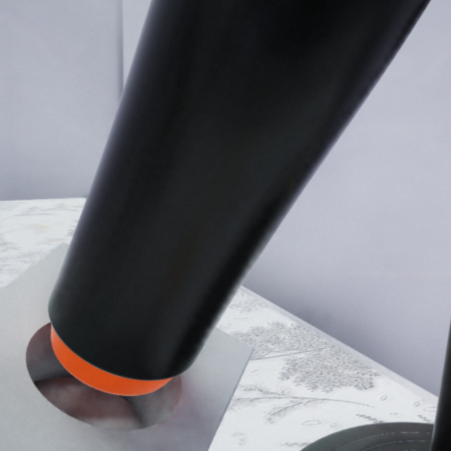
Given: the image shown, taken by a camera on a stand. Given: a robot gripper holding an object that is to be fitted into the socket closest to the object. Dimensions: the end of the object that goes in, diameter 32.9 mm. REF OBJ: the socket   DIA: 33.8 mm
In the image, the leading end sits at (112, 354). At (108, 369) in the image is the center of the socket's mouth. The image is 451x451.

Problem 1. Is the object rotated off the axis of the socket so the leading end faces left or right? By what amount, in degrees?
0°
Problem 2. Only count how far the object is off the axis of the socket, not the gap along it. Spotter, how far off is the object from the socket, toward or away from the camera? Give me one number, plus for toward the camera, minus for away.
-2.0 mm
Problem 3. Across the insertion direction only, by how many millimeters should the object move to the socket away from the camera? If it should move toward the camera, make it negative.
-2.0 mm
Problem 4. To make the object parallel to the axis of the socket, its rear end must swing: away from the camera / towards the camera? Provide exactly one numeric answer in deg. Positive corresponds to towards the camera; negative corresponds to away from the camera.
1
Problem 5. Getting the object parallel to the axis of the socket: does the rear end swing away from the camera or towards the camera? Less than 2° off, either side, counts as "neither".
neither
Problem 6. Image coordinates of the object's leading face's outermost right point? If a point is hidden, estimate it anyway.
(168, 378)
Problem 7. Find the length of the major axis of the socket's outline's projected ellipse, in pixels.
161
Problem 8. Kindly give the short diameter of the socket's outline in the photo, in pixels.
106
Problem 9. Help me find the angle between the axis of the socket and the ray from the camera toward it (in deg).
48
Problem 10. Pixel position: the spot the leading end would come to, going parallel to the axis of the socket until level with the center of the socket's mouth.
(108, 362)
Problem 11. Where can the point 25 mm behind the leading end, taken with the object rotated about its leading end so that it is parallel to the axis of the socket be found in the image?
(154, 267)
